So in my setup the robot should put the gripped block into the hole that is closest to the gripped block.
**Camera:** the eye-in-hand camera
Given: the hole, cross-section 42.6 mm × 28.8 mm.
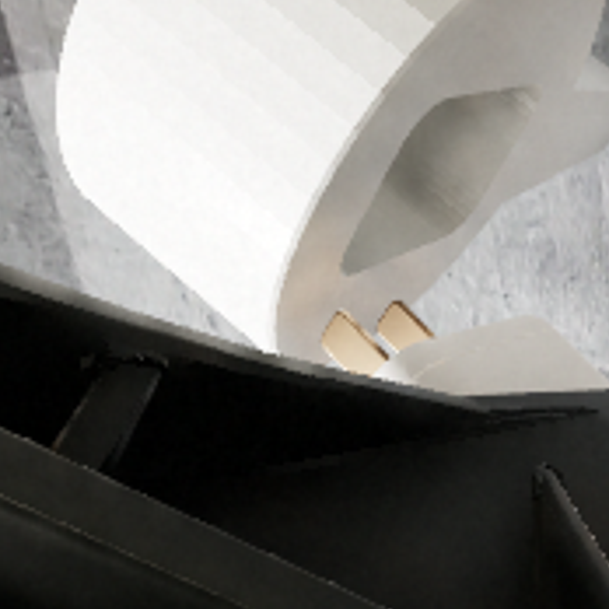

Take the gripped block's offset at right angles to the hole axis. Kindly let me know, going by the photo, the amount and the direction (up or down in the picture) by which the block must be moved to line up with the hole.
Up, 23.4 mm
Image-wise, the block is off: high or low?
Low
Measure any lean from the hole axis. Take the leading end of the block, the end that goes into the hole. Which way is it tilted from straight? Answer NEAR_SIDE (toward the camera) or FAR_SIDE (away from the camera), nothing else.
FAR_SIDE
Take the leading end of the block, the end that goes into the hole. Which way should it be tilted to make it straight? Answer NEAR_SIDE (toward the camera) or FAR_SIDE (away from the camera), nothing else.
NEAR_SIDE
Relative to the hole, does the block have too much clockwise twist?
Yes.
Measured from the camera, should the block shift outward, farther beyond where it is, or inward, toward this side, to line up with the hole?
Outward
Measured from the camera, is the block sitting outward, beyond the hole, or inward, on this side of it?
Inward
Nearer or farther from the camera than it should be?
nearer
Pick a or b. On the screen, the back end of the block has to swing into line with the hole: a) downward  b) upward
b
